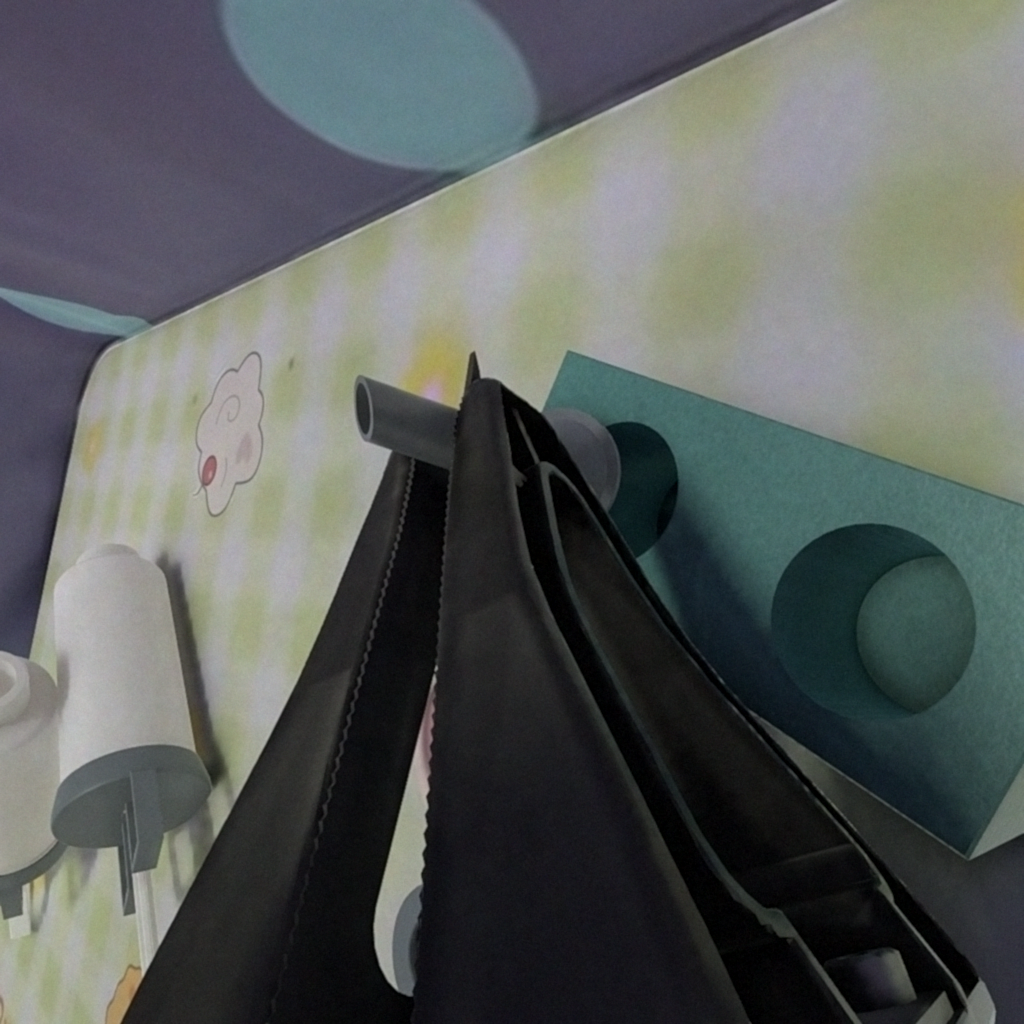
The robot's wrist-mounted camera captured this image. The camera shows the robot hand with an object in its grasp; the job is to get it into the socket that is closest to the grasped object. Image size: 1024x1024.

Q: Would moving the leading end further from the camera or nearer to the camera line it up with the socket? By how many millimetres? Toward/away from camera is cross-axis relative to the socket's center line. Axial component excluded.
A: nearer, 4.1 mm

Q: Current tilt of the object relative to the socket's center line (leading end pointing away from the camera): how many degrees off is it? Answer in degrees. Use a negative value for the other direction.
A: 17

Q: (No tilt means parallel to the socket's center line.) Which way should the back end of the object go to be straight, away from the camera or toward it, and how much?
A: Away from the camera, 17 degrees.
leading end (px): x=557, y=474
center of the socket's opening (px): x=614, y=492
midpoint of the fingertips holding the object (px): x=467, y=432
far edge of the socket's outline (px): x=563, y=476
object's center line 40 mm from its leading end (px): x=397, y=420
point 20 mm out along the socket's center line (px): x=528, y=464
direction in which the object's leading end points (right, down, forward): [0.49, 0.10, 0.87]
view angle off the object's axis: 27°
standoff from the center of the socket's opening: 9.4 mm
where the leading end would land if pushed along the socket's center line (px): x=596, y=487
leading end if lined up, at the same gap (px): x=576, y=480
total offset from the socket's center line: 4.1 mm
